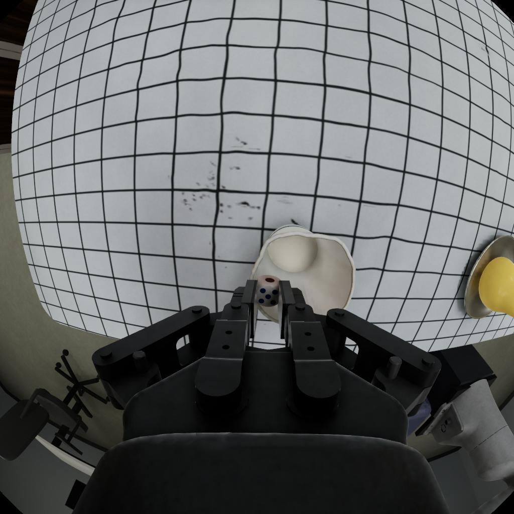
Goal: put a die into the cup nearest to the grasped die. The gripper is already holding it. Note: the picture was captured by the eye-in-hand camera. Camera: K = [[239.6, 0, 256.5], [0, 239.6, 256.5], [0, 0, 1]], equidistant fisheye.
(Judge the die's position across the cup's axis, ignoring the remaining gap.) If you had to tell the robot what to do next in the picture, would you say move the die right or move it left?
I'd say move it right.
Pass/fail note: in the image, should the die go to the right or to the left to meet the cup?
To the right
